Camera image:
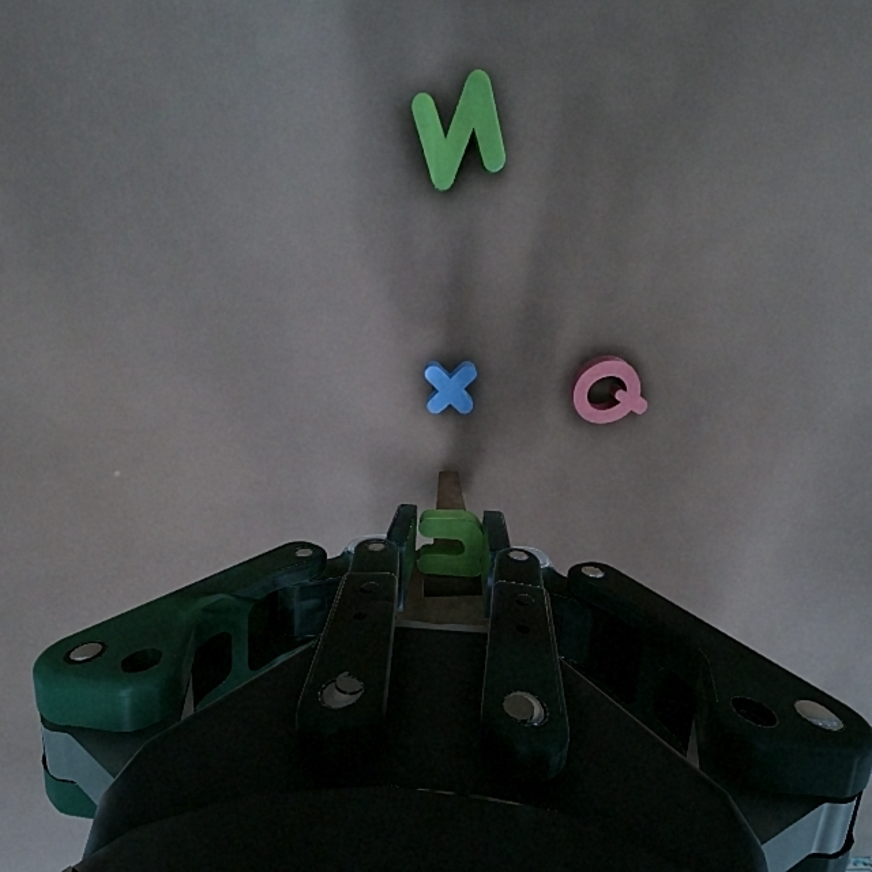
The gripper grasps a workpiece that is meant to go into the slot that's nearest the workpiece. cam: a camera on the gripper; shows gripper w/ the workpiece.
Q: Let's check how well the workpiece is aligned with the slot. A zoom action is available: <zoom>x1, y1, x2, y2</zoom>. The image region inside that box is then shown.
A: <zoom>360, 480, 520, 640</zoom>
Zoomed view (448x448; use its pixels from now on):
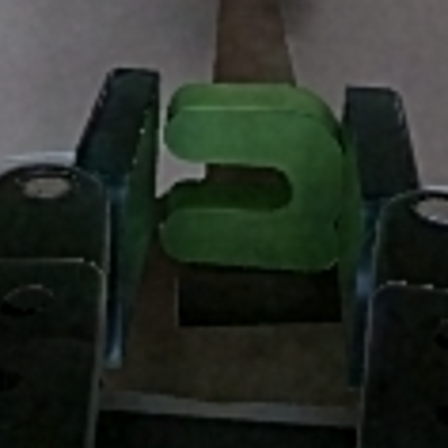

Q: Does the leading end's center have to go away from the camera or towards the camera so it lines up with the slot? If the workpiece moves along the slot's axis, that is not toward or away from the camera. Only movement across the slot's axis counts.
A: Towards

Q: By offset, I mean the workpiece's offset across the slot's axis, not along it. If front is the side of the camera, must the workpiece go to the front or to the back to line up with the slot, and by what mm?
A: To the front, 3.2 mm.

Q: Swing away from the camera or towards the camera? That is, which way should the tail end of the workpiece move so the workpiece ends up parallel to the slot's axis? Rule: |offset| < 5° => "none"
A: Towards

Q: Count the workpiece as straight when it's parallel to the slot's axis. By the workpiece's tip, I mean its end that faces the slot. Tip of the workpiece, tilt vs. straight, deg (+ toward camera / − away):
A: 13.9°

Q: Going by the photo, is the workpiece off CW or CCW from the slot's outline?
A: It's off 2.6° CW.

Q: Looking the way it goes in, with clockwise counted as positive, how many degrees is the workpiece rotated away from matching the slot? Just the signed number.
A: +2.6

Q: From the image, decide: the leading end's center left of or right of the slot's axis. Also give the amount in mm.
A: Left, 1.8 mm
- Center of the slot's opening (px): (268,298)
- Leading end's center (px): (254,254)
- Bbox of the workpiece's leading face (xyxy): [174, 236, 334, 273]
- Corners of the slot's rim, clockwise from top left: (176,275), (357,270), (365,321), (175,327)
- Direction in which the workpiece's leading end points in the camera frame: [0.00, 0.97, 0.23]
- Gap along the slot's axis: 4.8 mm
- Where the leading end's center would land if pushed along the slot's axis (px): (255,280)
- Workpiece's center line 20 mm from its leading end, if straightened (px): (251,138)
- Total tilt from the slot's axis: 14.0°
